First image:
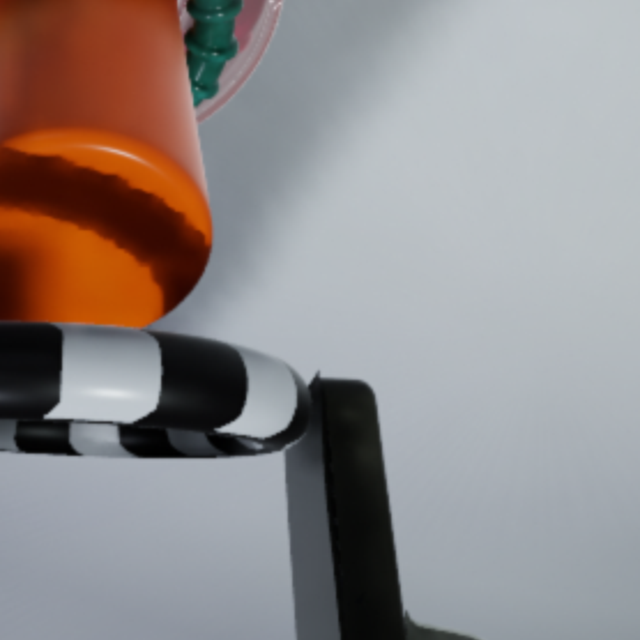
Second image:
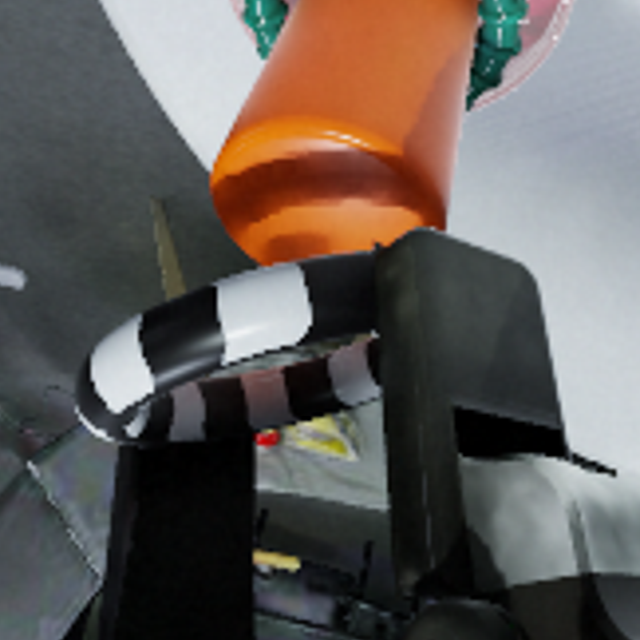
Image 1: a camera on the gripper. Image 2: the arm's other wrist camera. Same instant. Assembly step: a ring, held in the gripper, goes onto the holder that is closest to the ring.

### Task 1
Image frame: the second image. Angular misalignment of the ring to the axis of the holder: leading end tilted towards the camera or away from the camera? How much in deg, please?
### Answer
towards, 16°
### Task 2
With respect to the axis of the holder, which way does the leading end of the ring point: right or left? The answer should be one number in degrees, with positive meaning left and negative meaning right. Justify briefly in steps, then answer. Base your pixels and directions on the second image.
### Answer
Leading end at [288, 321]
10 mm back along its center line: [302, 389]
If it were straight, that would be at [269, 380]
The difference has a component of 35.1 px right
At about 7.12 px/mm, that's 35.1 / 7.12 = 4.9 mm
Its back end leans asin(4.9 / 10) = 29° that way, so its leading end points left
So: 29
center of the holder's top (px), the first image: [73, 252]
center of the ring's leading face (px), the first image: [70, 359]
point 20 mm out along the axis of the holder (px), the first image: [70, 357]
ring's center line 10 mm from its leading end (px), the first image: [65, 439]
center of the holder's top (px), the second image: [321, 221]
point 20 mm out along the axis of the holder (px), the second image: [289, 320]
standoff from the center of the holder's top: 20.4 mm
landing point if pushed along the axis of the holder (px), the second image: [321, 221]
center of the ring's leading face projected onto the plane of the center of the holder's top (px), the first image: [73, 252]
